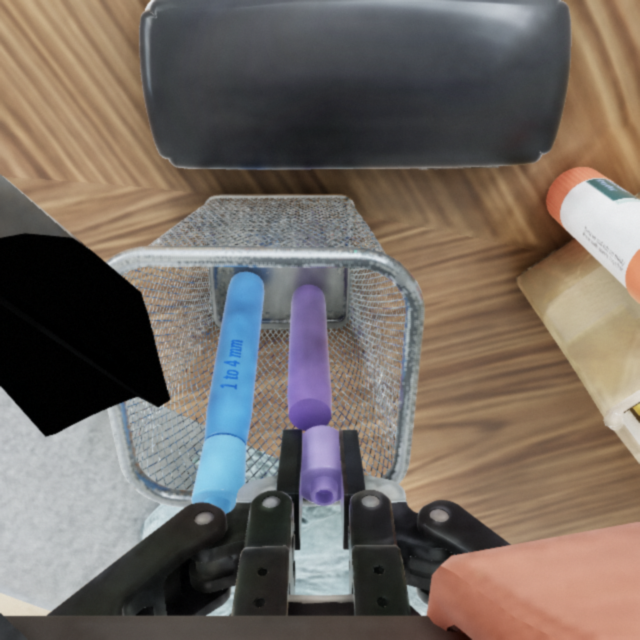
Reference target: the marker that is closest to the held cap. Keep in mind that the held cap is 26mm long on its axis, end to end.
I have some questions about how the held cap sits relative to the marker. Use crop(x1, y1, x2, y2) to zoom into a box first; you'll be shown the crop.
crop(240, 340, 410, 510)
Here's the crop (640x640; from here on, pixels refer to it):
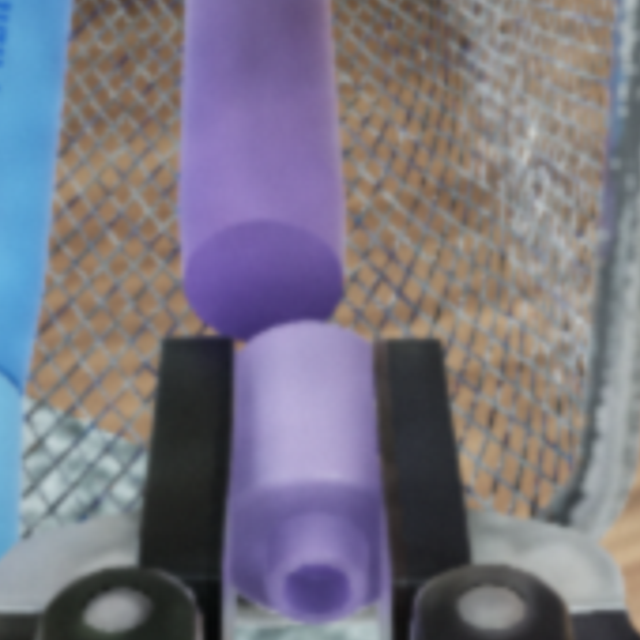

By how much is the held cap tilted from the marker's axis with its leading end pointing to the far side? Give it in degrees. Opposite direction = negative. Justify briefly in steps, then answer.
Leading end at (308, 380)
20 mm back along its center line: (313, 538)
If it were straight, that would be at (310, 536)
The difference has a component of 2.3 px to the far side
At about 8.28 px/mm, that's 2.3 / 8.28 = 0.3 mm
Its tail end leans asin(0.3 / 20) = 1° that way, so its leading end points to the near side
So: -1

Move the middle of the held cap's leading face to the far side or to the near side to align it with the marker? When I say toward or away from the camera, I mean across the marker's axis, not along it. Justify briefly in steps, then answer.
Leading end at (308, 380), marker at (263, 283)
Gap along the axis ≈ 6.0 mm
Pushed straight on, it lands at (308, 338)
Its miss has a component of 54.8 px to the far side
Scale that way ≈ 8.0 px/mm
Offset = 54.8 / 8.0 = 6.8 mm
So: near side

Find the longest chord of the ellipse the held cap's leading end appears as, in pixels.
166 px

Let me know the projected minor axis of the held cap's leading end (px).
124 px

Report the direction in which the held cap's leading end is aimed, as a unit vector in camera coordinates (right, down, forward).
[-0.02, -0.51, 0.86]
